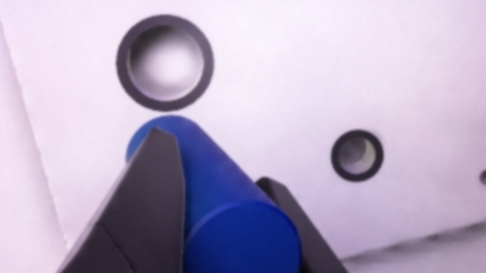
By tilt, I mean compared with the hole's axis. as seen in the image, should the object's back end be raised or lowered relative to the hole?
it should be raised.

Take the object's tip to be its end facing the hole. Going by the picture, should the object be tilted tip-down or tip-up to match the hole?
tip-down

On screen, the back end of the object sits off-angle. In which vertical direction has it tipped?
Down

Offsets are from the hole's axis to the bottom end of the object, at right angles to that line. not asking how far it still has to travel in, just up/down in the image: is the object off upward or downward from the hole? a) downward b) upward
a

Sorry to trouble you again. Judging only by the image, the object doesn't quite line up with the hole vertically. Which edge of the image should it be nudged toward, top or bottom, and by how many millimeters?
Top, 14.1 mm

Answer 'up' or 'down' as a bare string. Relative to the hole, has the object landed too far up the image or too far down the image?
down

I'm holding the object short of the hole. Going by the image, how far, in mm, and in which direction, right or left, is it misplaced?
1.3 mm, right

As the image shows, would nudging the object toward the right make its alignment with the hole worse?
Yes

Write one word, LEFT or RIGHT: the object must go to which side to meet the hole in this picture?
LEFT

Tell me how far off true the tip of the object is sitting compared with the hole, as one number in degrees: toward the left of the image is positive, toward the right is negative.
12°

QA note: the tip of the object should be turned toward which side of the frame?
Right

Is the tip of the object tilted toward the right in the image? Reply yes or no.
no
